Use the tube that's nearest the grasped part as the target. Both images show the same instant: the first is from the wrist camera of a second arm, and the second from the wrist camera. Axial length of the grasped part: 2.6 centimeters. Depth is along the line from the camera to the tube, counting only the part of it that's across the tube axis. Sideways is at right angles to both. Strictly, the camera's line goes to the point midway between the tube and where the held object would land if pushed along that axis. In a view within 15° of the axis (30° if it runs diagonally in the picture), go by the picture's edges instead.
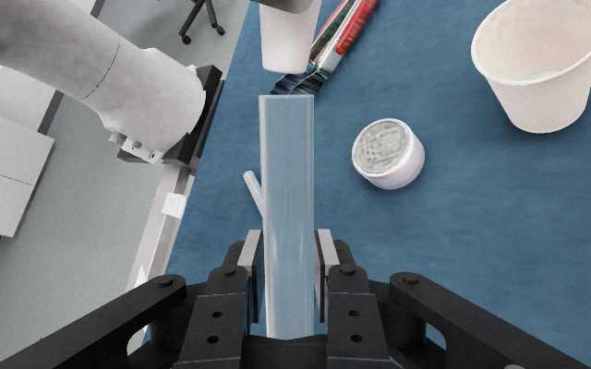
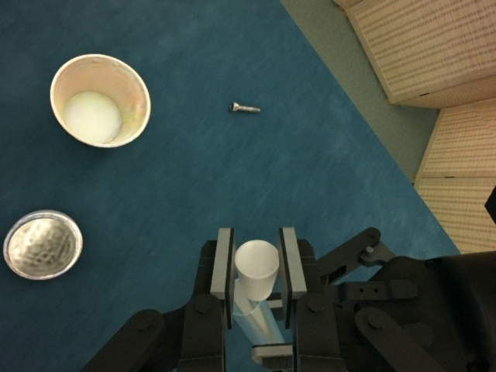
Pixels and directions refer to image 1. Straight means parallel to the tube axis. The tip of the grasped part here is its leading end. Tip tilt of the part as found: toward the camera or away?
As found, the tip is tilted 11° away from the camera.

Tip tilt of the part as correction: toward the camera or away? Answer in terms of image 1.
As correction, the tip should be tilted 11° toward the camera.

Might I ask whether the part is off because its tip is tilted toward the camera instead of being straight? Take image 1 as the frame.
No

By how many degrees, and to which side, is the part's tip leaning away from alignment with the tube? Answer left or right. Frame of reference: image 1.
6 degrees, left

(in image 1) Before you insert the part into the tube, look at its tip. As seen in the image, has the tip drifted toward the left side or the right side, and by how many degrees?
The left side, 6 degrees

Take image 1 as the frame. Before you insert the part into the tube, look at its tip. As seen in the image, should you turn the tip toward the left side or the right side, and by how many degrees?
The right side, 6 degrees

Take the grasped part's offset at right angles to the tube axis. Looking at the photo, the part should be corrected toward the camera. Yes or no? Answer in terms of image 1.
No
